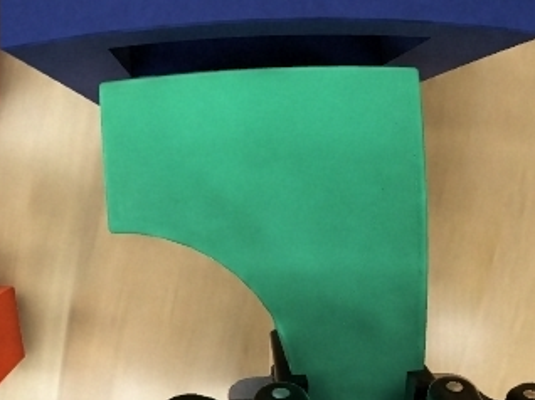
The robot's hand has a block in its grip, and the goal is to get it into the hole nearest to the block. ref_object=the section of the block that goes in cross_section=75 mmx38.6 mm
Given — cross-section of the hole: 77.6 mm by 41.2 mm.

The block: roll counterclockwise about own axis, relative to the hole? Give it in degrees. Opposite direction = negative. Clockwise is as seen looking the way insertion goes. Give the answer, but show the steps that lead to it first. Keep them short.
Across its leading end, its midline runs from x=112, y=90 to x=393, y=77
Matched to the hole, that would run from x=112, y=90 to x=394, y=77
So it's rolled about 0°
=> 0

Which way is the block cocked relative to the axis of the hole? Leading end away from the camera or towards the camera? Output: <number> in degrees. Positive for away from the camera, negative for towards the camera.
0

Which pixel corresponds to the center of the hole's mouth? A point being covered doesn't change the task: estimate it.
x=266, y=53

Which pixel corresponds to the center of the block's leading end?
x=255, y=79

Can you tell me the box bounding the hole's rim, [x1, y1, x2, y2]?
[107, 37, 432, 77]

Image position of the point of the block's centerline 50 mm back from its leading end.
x=267, y=267

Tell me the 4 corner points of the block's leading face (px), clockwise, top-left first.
x=97, y=78, x=419, y=65, x=373, y=87, x=123, y=100

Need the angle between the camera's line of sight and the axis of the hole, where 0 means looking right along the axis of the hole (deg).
78°

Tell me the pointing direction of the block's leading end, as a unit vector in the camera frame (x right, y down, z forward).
[-0.07, -0.97, -0.24]

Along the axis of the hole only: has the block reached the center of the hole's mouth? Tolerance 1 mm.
No

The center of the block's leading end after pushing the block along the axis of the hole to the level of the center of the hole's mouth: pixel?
x=253, y=51

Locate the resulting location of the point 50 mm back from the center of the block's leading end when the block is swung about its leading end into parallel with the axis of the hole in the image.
x=267, y=267

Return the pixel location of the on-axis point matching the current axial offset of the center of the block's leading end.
x=268, y=80
